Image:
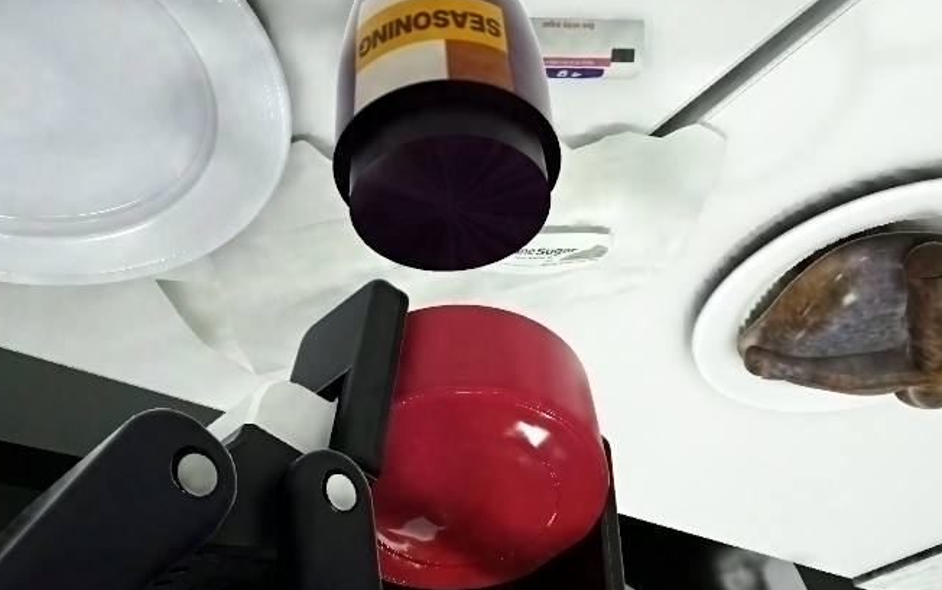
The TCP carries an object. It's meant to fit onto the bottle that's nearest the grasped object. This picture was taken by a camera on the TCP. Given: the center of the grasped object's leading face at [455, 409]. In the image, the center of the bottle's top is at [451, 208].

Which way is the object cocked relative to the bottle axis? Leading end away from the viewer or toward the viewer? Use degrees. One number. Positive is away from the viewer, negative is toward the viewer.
16

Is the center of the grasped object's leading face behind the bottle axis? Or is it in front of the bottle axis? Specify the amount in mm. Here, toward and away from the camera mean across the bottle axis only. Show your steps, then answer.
Leading end at [455, 409], bottle at [451, 208]
Gap along the axis ≈ 41.2 mm
Pushed straight on, it lands at [445, 238]
Its miss has a component of 28.7 px away from the viewer
Scale that way ≈ 3.12 px/mm
Offset = 28.7 / 3.12 = 9.2 mm
=> 9.2 mm behind

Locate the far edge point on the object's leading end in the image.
[461, 499]

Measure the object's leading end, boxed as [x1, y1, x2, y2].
[318, 302, 590, 499]

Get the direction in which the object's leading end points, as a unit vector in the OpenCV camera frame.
[-0.07, -0.52, 0.85]

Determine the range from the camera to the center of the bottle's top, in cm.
17.2 cm

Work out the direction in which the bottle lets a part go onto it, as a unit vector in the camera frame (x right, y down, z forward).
[-0.09, -0.73, 0.68]

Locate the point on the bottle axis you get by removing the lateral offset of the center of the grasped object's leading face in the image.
[463, 382]

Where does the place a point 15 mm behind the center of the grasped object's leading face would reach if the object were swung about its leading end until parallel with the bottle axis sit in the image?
[460, 489]
